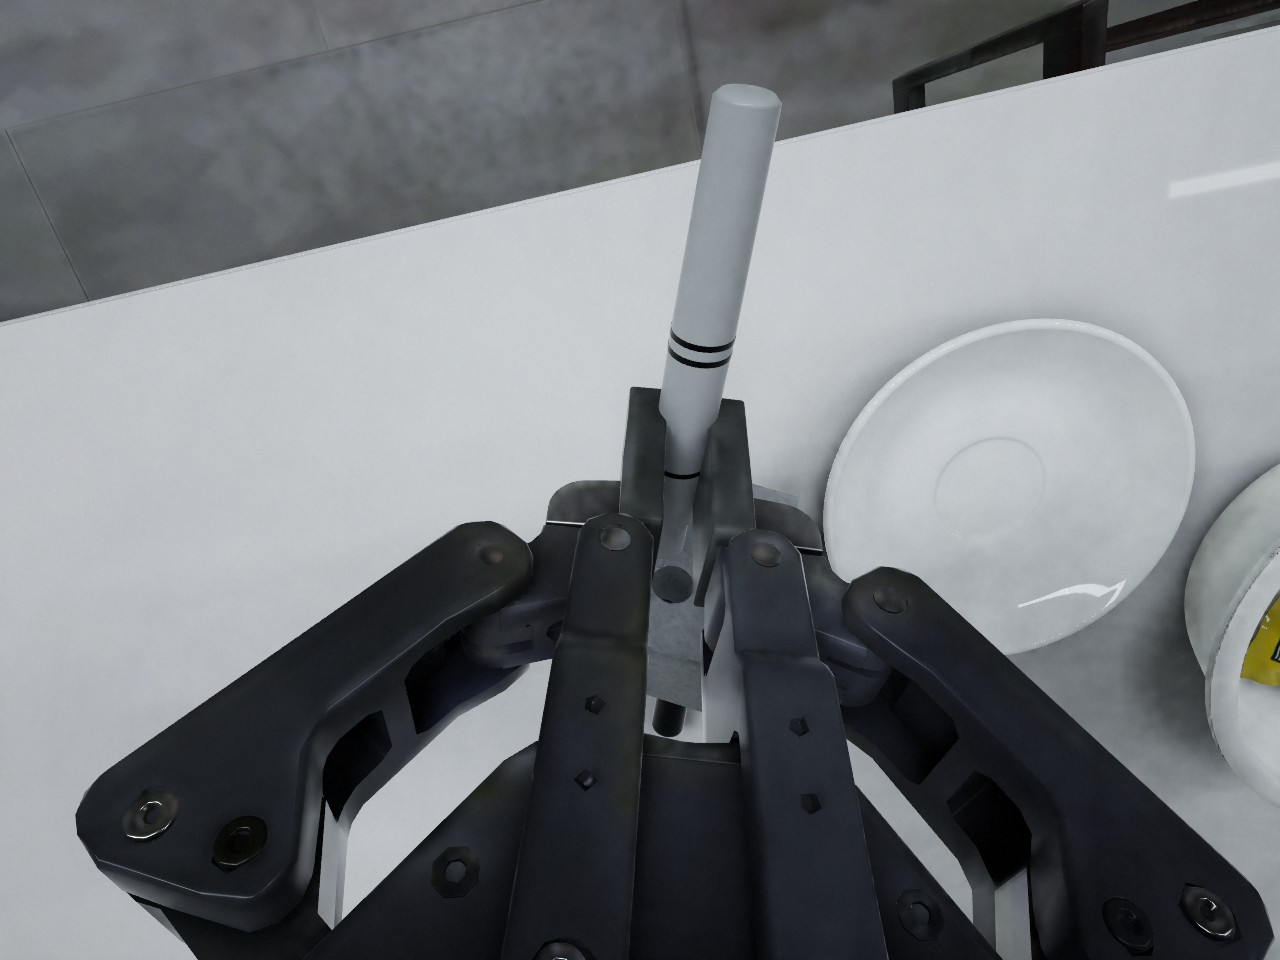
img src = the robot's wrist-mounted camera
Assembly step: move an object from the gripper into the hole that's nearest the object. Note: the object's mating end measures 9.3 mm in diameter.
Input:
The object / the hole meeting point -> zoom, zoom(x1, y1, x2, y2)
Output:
zoom(560, 450, 750, 640)
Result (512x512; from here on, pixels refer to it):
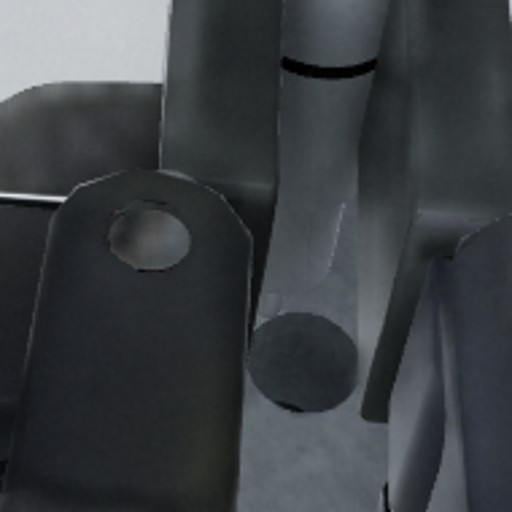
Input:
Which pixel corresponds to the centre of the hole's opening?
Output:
(303, 361)
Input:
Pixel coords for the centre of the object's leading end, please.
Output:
(265, 313)
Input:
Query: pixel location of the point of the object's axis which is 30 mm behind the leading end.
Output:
(310, 54)
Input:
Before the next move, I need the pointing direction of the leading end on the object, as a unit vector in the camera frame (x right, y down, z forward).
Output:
[-0.10, 0.74, 0.66]
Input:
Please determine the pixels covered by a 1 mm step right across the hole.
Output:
11.2
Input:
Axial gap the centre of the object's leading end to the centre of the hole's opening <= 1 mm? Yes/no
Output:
no
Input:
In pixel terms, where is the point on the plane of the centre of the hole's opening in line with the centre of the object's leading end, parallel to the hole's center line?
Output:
(255, 348)
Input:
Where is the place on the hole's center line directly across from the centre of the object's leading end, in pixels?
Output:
(315, 327)
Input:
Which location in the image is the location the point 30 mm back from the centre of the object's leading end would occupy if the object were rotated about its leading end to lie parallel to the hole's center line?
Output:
(324, 111)
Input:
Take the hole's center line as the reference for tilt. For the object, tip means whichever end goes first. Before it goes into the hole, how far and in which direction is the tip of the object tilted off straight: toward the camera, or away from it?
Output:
10° toward the camera
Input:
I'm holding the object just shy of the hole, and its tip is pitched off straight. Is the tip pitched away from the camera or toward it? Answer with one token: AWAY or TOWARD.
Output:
TOWARD
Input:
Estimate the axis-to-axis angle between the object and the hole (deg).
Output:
11°
